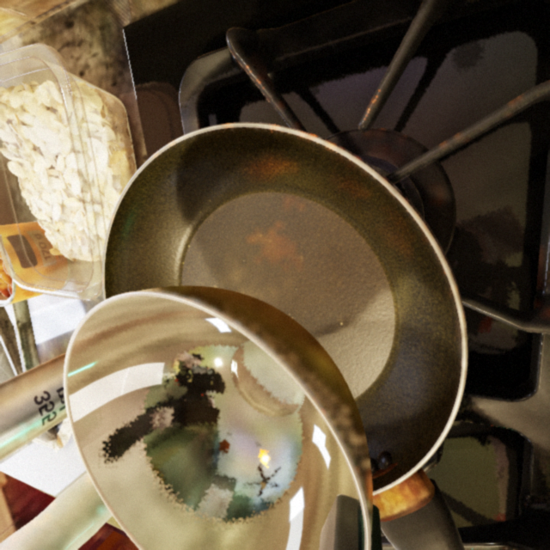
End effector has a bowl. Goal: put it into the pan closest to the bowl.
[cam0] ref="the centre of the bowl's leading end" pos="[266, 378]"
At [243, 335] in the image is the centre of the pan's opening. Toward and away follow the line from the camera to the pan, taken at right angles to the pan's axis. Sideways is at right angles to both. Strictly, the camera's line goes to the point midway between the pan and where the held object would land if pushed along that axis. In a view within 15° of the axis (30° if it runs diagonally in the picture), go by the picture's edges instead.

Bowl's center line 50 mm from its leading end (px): [199, 451]
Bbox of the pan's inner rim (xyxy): [107, 128, 461, 501]
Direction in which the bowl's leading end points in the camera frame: [0.45, -0.25, 0.86]
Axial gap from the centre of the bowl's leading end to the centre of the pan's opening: 10 mm
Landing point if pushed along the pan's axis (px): [275, 367]
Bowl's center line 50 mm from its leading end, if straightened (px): [202, 451]
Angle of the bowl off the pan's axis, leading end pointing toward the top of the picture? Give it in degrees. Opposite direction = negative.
-1
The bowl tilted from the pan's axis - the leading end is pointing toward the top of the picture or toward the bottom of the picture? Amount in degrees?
Down, 1°
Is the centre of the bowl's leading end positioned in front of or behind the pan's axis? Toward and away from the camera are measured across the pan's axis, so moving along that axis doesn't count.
In front
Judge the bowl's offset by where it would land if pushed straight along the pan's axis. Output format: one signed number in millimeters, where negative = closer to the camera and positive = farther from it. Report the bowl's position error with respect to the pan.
-1
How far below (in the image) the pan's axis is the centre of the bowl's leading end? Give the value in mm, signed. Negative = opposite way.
23
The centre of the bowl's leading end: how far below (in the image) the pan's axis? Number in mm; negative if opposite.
23
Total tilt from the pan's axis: 1°
